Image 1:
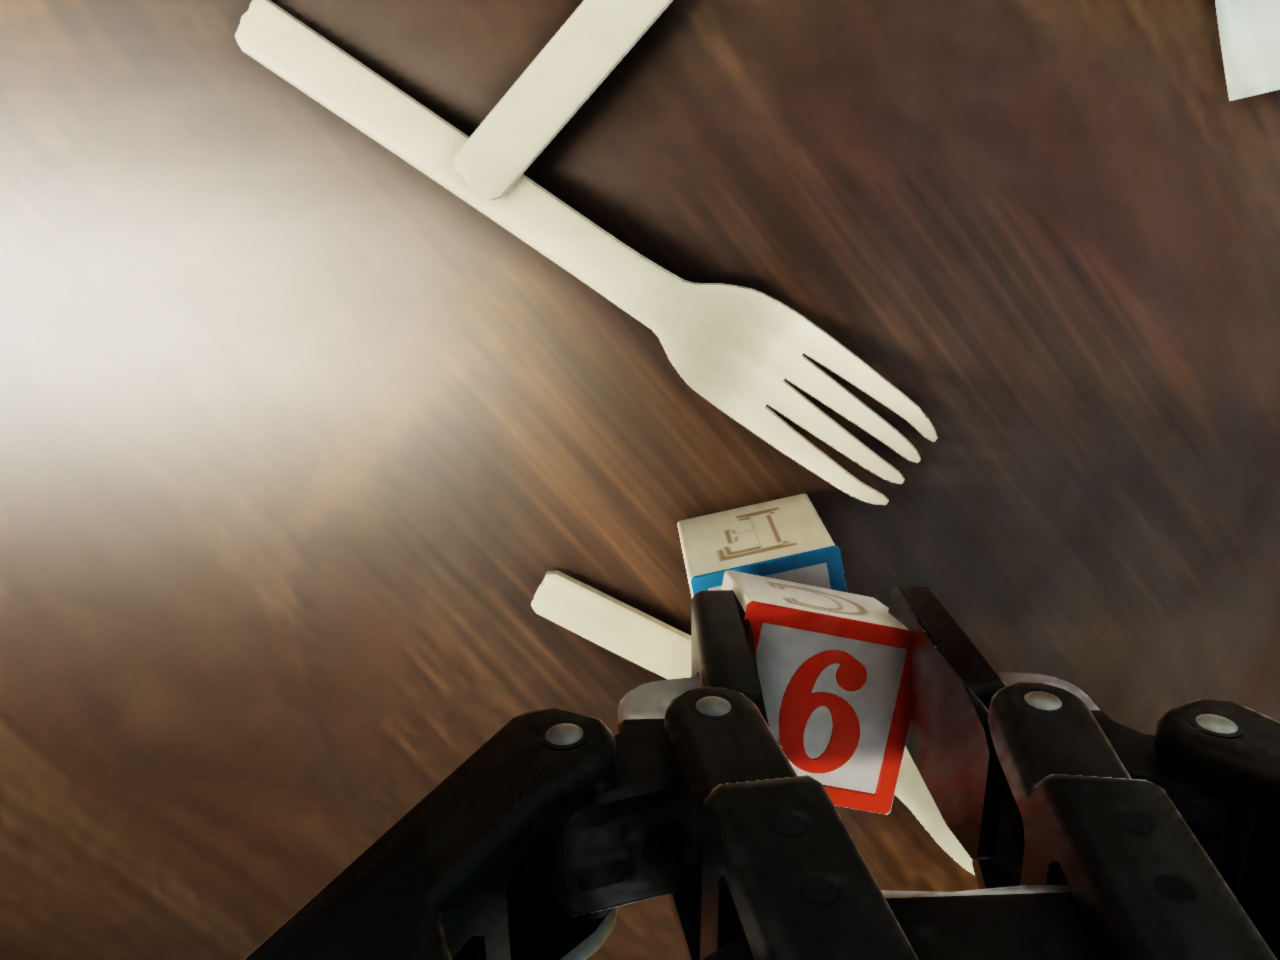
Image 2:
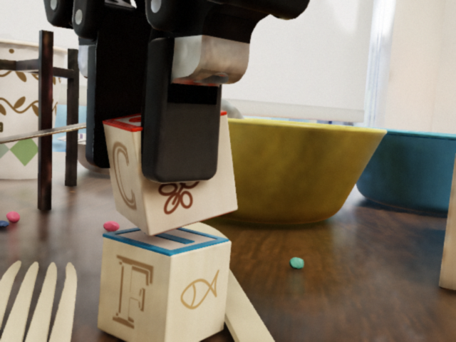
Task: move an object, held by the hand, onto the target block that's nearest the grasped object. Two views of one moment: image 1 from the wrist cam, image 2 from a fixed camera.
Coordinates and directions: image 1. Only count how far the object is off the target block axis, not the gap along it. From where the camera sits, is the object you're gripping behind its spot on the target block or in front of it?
Behind

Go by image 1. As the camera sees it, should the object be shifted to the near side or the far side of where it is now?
the near side

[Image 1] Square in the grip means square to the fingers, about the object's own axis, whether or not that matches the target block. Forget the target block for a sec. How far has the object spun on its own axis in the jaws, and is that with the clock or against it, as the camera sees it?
11 degrees with the clock

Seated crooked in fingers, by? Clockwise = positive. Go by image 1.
+11°

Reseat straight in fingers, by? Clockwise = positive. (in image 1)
-11°

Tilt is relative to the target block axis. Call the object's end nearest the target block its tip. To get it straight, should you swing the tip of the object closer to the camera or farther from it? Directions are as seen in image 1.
closer

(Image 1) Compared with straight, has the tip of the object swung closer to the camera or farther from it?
farther

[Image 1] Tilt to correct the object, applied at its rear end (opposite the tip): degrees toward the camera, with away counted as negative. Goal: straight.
-13°

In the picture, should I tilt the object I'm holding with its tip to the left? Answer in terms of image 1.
No

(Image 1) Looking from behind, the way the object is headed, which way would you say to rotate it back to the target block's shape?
Counterclockwise.

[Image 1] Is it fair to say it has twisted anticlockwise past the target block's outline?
No

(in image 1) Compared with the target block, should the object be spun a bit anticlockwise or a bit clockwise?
anticlockwise
